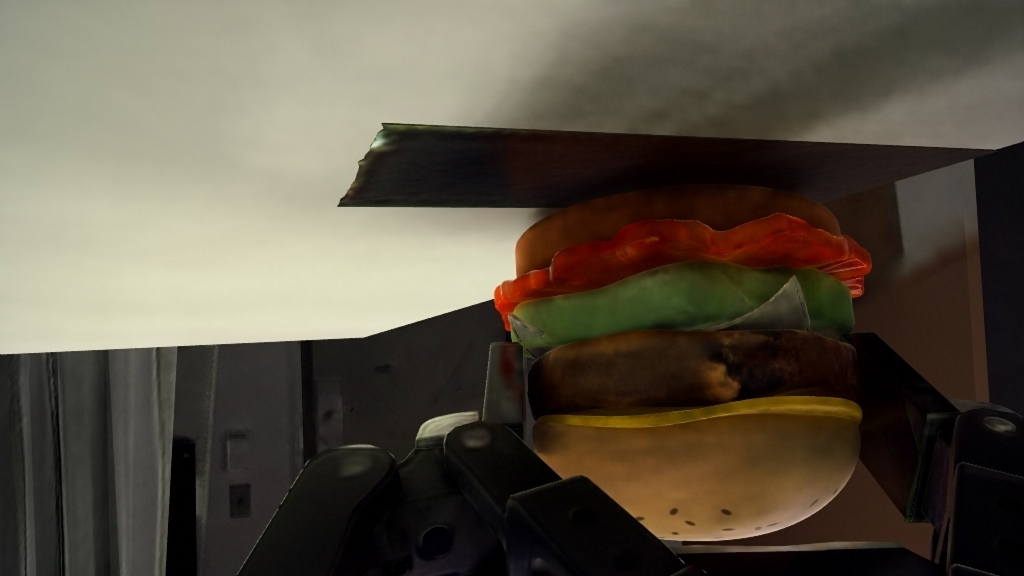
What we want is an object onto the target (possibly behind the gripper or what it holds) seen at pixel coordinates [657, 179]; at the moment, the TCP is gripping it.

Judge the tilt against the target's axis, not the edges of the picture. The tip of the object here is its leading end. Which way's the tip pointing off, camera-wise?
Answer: Away from the camera.

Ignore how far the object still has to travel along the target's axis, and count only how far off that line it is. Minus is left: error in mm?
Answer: 1 mm

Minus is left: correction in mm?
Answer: -1 mm

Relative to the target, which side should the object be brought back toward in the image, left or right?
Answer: Left

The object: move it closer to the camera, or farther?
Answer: Closer

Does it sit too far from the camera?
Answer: Yes.
